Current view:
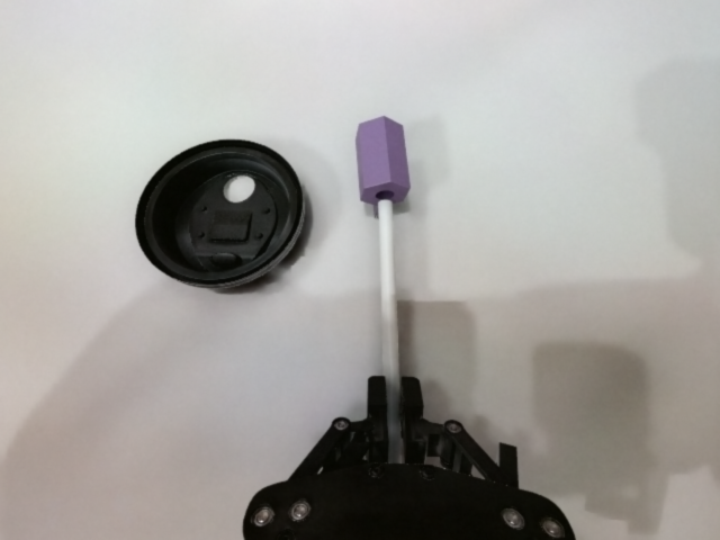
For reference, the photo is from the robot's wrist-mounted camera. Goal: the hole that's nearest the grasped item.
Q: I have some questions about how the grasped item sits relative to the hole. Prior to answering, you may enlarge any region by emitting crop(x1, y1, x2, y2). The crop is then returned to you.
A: crop(330, 160, 450, 280)
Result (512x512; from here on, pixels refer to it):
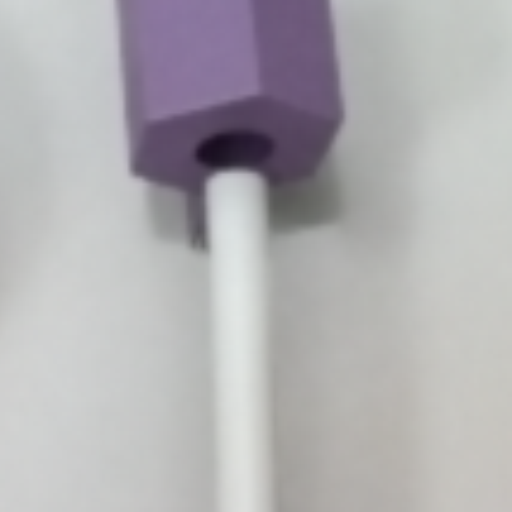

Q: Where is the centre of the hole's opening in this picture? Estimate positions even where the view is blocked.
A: [234, 150]

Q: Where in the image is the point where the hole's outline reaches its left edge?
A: [194, 155]

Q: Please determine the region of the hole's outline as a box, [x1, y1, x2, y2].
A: [194, 131, 275, 169]

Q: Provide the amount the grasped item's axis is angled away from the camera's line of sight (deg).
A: 63°

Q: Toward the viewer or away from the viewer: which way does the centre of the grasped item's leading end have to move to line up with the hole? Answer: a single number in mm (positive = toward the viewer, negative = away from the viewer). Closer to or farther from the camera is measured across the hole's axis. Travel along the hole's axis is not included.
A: 7.2

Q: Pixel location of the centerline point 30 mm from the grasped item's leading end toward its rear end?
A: [242, 407]

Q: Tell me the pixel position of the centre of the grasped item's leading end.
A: [236, 184]

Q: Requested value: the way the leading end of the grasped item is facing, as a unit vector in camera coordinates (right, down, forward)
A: [0.00, -0.96, 0.29]

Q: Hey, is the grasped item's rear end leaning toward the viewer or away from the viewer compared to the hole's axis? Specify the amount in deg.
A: Toward, 1°

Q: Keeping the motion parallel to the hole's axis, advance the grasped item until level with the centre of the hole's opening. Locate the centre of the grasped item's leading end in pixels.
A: [235, 177]

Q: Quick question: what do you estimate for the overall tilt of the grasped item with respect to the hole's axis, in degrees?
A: 4°
